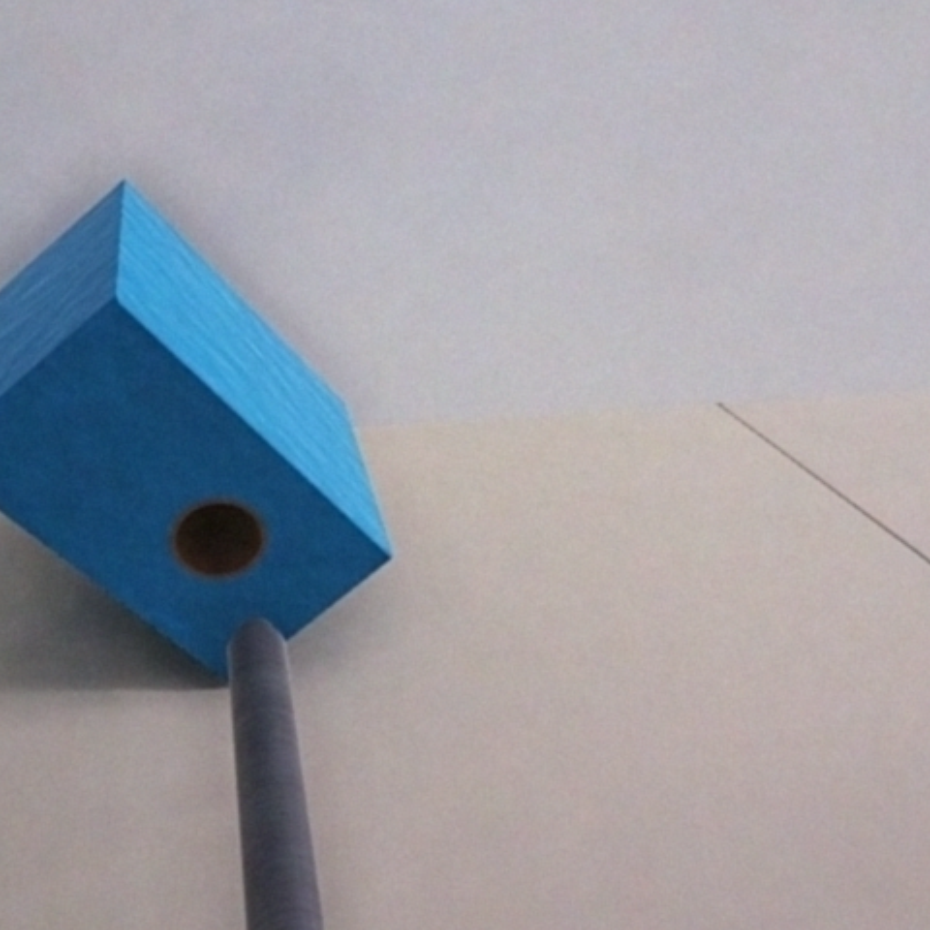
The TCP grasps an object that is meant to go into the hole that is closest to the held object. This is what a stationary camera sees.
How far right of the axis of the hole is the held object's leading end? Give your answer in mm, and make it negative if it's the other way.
3.8
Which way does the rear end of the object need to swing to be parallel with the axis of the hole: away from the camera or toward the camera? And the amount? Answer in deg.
away, 1°
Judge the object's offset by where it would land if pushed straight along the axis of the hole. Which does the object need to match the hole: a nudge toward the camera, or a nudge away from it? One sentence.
It needs a nudge away from the camera.
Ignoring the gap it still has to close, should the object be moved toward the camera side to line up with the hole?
No
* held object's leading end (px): [254, 631]
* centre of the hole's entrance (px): [218, 539]
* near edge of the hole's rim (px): [214, 503]
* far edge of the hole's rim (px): [222, 574]
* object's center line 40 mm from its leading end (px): [276, 842]
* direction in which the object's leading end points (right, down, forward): [-0.22, -0.50, 0.84]
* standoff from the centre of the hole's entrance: 27.2 mm
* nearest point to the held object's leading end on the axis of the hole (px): [228, 642]
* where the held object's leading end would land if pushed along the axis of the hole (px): [242, 530]
